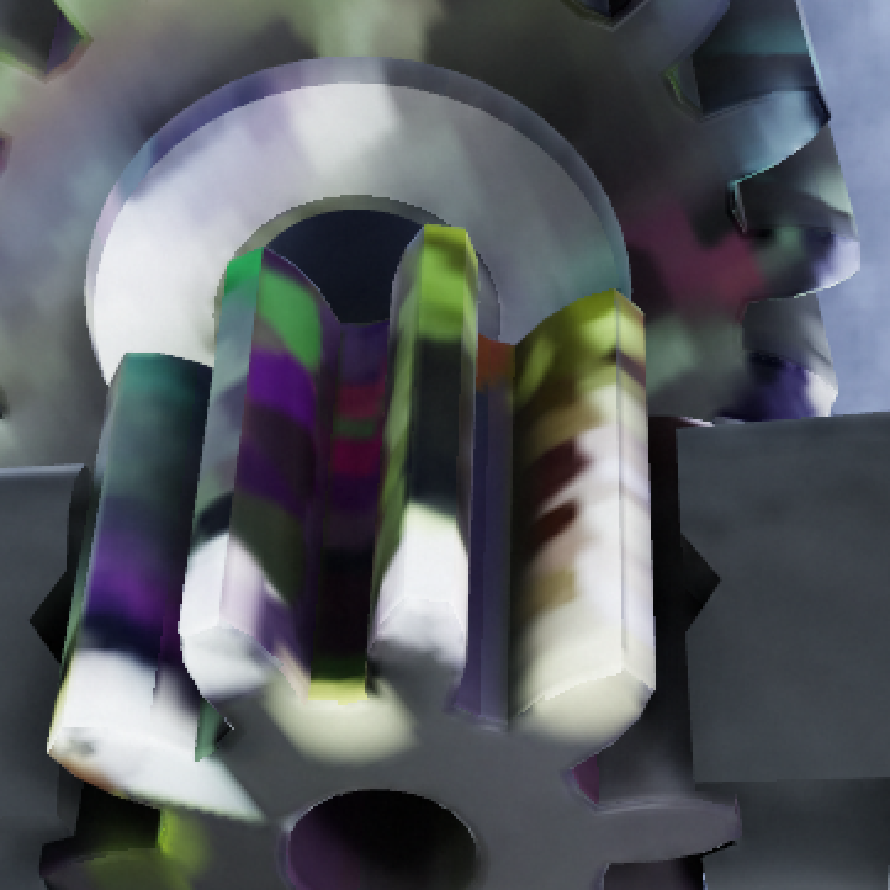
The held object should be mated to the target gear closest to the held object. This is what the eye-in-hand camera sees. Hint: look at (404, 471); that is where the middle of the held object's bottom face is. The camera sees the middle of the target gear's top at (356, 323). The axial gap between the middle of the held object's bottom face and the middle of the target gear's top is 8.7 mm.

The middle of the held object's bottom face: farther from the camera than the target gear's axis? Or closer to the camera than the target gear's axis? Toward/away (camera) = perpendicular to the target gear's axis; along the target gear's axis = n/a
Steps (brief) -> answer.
Leading end at (404, 471), target gear at (356, 323)
Gap along the axis ≈ 8.7 mm
Pushed straight on, it lands at (404, 377)
Its miss has a component of 54.4 px farther from the camera
Scale that way ≈ 17.11 px/mm
Offset = 54.4 / 17.11 = 3.2 mm
=> Farther
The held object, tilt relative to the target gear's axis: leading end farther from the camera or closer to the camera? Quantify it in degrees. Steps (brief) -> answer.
If it were straight, the held object would be seen about 33° from end-on
It's seen about 41° from end-on
Its back end leans 41 - 33 = 8° farther from the camera, so its leading end points closer to the camera
=> Closer, 8°
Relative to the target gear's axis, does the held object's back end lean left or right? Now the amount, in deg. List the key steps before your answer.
Leading end at (404, 471)
20 mm back along its center line: (386, 772)
If it were straight, that would be at (405, 725)
The difference has a component of 18.4 px left
At about 23.29 px/mm, that's 18.4 / 23.29 = 0.8 mm
Its back end leans asin(0.8 / 20) = 2° that way, so its leading end points right
=> Left, 2°
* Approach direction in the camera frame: [0.04, -0.55, 0.83]
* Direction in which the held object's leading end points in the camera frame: [0.08, -0.66, 0.75]
